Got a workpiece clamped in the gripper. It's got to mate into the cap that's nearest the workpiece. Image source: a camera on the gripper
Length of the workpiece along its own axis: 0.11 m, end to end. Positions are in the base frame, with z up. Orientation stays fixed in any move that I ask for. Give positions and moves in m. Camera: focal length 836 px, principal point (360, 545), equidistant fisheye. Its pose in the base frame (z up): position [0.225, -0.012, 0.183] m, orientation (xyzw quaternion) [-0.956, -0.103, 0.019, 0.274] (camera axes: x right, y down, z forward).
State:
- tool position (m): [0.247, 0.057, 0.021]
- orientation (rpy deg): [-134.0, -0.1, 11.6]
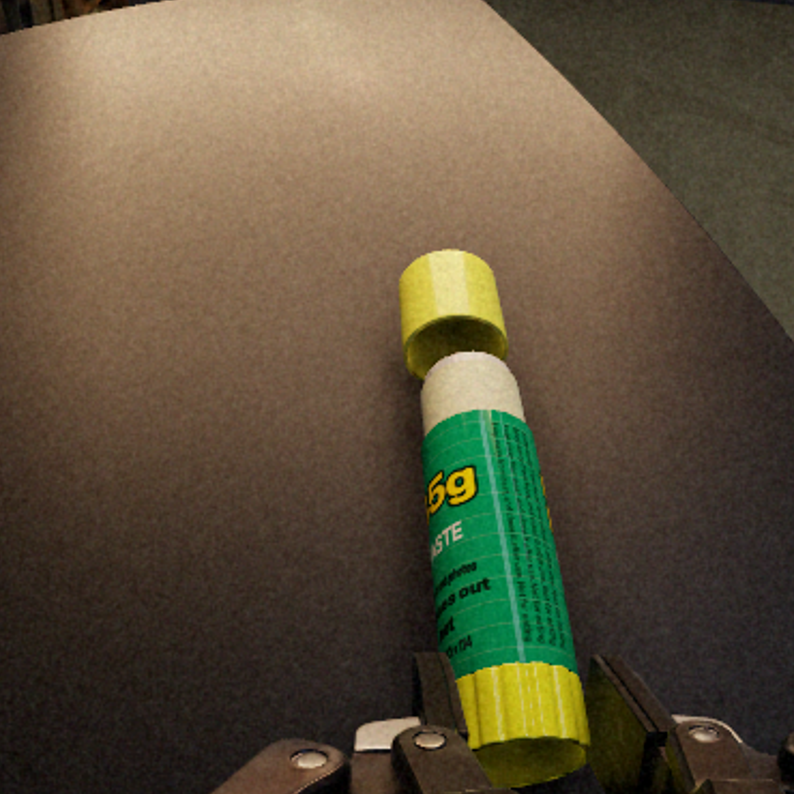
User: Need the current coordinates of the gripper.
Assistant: [0.247, 0.057, 0.021]
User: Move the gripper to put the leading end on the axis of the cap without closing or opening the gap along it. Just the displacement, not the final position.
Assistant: [-0.002, -0.001, 0.002]
